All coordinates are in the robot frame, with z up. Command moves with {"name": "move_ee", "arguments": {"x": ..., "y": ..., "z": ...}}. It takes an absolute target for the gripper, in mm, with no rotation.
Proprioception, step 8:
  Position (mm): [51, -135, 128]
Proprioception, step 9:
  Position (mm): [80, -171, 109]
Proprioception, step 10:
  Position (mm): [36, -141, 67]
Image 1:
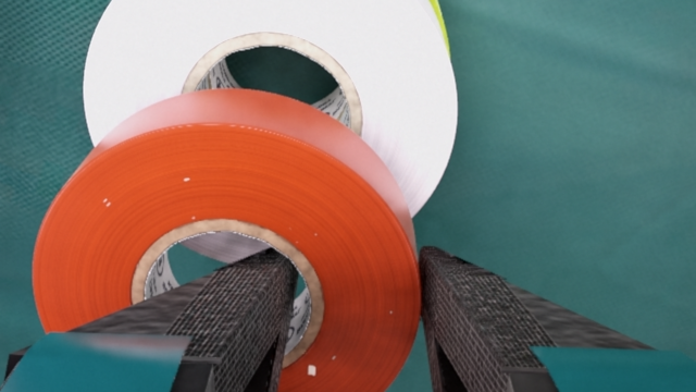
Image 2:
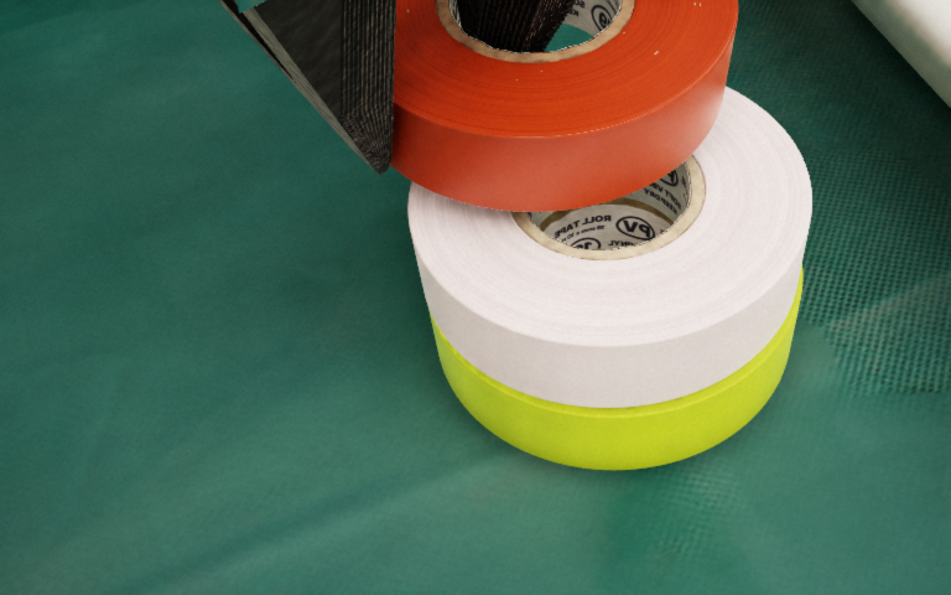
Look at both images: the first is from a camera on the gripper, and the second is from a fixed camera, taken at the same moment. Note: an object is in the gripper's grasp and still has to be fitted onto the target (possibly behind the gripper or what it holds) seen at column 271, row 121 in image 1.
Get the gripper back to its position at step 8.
{"name": "move_ee", "arguments": {"x": 51, "y": -135, "z": 128}}

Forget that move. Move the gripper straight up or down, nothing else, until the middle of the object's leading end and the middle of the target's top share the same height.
{"name": "move_ee", "arguments": {"x": 36, "y": -141, "z": 60}}
